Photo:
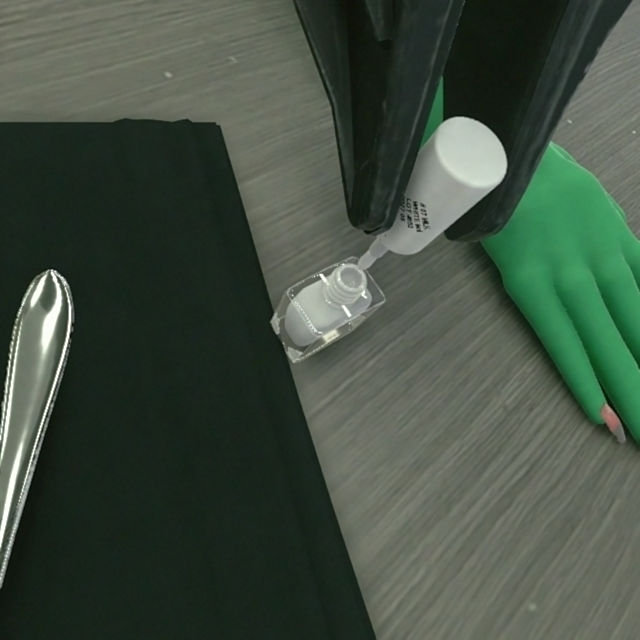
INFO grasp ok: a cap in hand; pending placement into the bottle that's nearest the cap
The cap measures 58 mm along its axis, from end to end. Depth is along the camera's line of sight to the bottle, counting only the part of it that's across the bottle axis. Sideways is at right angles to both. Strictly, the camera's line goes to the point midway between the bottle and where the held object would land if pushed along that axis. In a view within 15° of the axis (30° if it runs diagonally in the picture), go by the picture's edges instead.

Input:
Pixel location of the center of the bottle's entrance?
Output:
[351, 277]
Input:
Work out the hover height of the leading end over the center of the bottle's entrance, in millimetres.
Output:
7
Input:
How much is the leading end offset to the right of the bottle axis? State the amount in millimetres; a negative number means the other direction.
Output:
0
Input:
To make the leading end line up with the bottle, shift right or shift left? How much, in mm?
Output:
0 mm
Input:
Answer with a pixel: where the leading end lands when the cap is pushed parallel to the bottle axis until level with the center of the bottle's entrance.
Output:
[352, 277]
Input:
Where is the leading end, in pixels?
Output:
[360, 267]
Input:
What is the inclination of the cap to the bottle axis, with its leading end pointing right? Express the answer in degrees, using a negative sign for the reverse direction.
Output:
-3.1
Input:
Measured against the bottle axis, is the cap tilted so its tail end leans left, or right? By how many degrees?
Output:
3.1° right
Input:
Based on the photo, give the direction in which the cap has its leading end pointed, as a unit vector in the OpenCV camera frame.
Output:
[-0.29, 0.28, 0.91]
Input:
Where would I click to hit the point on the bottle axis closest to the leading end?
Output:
[359, 267]
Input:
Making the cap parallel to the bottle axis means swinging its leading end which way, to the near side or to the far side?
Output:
Near side
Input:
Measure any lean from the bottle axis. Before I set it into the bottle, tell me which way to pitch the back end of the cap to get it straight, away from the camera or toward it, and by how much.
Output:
Away from the camera by 4.6°
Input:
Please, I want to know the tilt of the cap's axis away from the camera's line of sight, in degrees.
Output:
32.0
